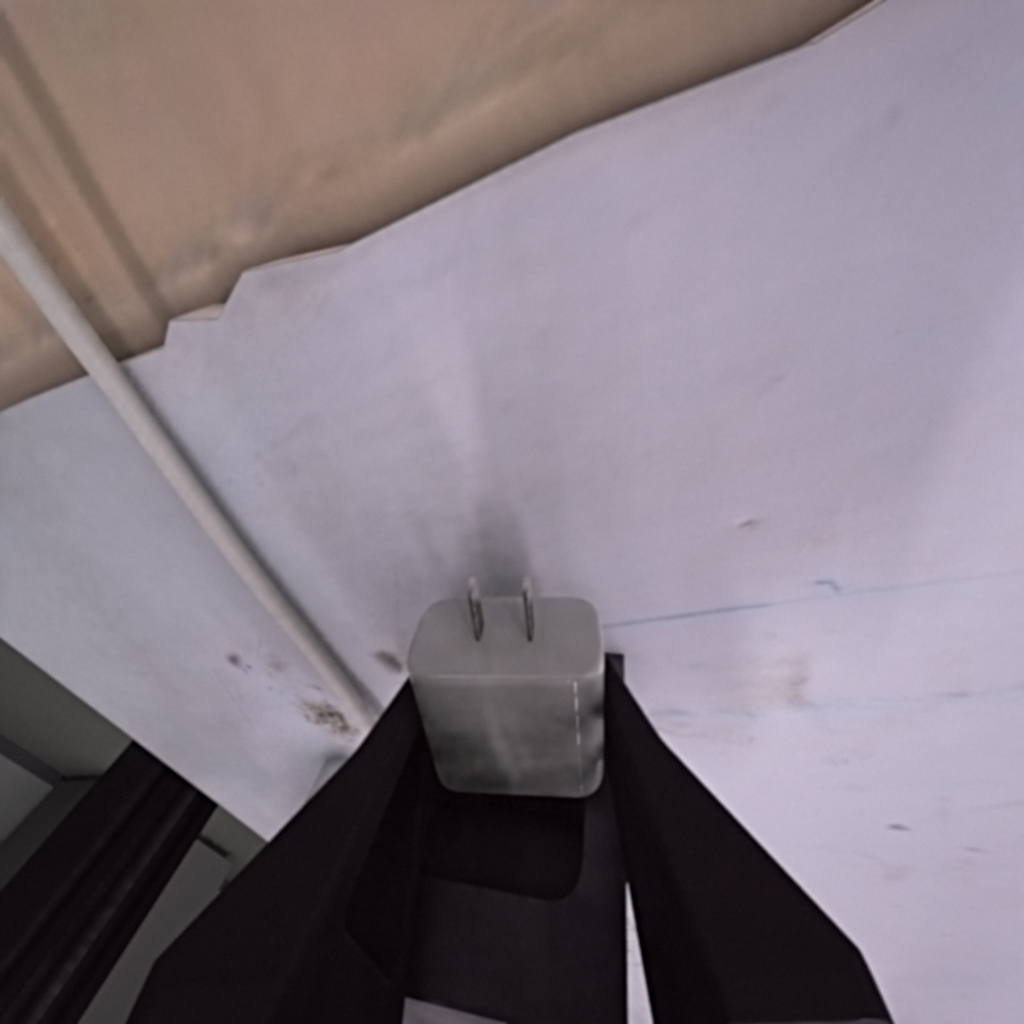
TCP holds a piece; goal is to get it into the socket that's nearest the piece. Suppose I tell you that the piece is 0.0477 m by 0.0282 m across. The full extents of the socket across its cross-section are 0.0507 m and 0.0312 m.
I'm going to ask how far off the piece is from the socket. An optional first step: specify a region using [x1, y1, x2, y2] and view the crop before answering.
[200, 430, 720, 950]
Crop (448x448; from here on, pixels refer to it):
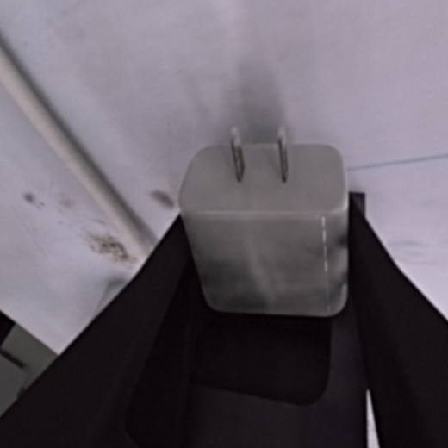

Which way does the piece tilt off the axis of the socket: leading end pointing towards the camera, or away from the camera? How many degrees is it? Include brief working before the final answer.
Leading end at (276, 276)
50 mm back along its center line: (262, 170)
If it were straight, that would be at (264, 179)
The difference has a component of 9.8 px away from the camera
At about 2.72 px/mm, that's 9.8 / 2.72 = 3.6 mm
Its rear end leans asin(3.6 / 50) = 4° that way, so its leading end points towards the camera
Final answer: towards, 4°

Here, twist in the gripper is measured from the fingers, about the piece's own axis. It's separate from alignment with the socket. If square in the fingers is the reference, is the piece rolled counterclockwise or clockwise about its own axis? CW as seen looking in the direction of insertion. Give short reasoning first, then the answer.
Across its leading end, its midline runs from (211, 274) to (344, 278)
Square in the fingers, that would run from (210, 280) to (343, 273)
So it's rolled about 5° clockwise
Final answer: clockwise

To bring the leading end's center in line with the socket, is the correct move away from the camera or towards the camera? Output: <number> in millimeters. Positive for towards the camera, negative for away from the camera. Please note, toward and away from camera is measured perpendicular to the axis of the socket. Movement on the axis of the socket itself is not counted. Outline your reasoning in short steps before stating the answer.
Leading end at (276, 276), socket at (250, 334)
Gap along the axis ≈ 2.9 mm
Pushed straight in, it lands at (277, 281)
Its miss has a component of 46.0 px away from the camera
Scale that way ≈ 3.07 px/mm
Offset = 46.0 / 3.07 = 15.0 mm
Final answer: 15.0

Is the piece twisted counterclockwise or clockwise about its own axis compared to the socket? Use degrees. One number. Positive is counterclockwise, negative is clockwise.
6
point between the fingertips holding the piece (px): (269, 210)
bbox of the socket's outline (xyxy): [166, 279, 331, 404]
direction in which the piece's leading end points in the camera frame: [0.09, 0.86, 0.50]
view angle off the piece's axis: 33°
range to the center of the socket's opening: 15.5 cm
